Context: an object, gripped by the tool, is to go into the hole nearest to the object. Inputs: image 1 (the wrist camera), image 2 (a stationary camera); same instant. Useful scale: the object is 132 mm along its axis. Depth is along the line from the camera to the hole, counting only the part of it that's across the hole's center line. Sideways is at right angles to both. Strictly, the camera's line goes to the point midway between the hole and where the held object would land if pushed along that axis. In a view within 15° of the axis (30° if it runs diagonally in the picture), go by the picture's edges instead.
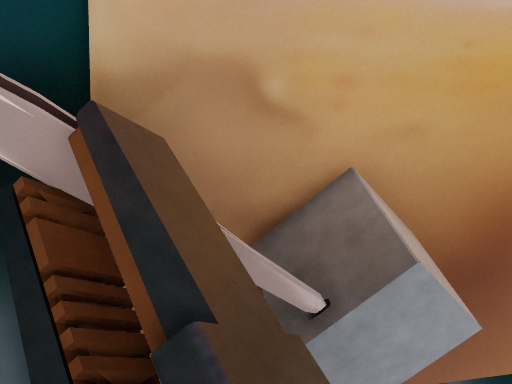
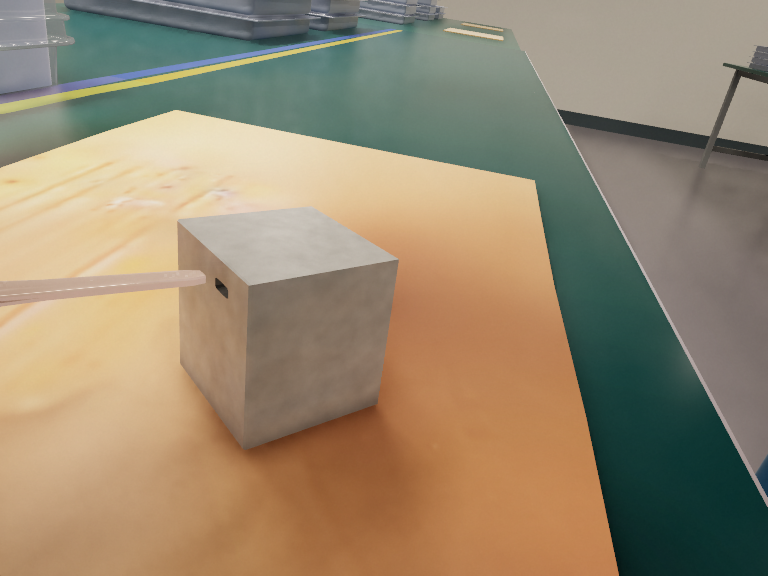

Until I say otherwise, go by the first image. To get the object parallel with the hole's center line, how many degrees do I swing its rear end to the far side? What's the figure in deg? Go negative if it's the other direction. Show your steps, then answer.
Leading end at x=319, y=306
50 mm back along its center line: x=172, y=217
If it were straight, that would be at x=174, y=194
The difference has a component of 10.6 px to the near side
At about 2.72 px/mm, that's 10.6 / 2.72 = 3.9 mm
Its rear end leans asin(3.9 / 50) = 4° that way, so its leading end points to the far side
=> 4
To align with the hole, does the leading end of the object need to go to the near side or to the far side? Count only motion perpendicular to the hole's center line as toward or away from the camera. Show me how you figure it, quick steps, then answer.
The first image: leading end at x=319, y=306, hole at x=318, y=309
The second image: leading end at x=202, y=276, hole at x=221, y=288
Let g be the gap along the axis, d the offset away from the first image's camera, and s the offset downward in the first image
s ≈ -0.5 mm
In the first image it looks 0.2 mm out along the axis: 0.67 g + 0.74 d = 0.2
In the second image it looks -3.1 mm across the axis (down is positive): 0.99 d + 0.11 s = -3.1
Solving: g = 3.7 mm, d = -3.1 mm
=> Far side
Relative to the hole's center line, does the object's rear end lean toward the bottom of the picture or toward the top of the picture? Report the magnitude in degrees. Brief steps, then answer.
Leading end at x=319, y=306
50 mm back along its center line: x=172, y=217
If it were straight, that would be at x=174, y=194
The difference has a component of 19.3 px toward the bottom of the picture
At about 5.42 px/mm, that's 19.3 / 5.42 = 3.6 mm
Its rear end leans asin(3.6 / 50) = 4° that way, so its leading end points toward the top of the picture
=> 4° down
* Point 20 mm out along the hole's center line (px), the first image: x=270, y=272
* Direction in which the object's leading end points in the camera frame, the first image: [0.61, 0.46, 0.65]
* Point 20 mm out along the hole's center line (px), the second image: x=124, y=304
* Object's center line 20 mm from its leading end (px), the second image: x=102, y=284
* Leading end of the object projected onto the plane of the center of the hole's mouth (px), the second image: x=218, y=274
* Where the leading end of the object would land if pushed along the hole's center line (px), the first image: x=327, y=313
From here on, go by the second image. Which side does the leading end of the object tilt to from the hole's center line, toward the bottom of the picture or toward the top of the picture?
Down
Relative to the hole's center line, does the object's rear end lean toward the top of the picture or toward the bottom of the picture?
Up
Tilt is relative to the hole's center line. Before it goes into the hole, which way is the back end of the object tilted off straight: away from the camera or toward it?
The back end is tilted 5° toward the camera.
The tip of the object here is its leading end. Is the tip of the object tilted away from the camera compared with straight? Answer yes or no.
yes
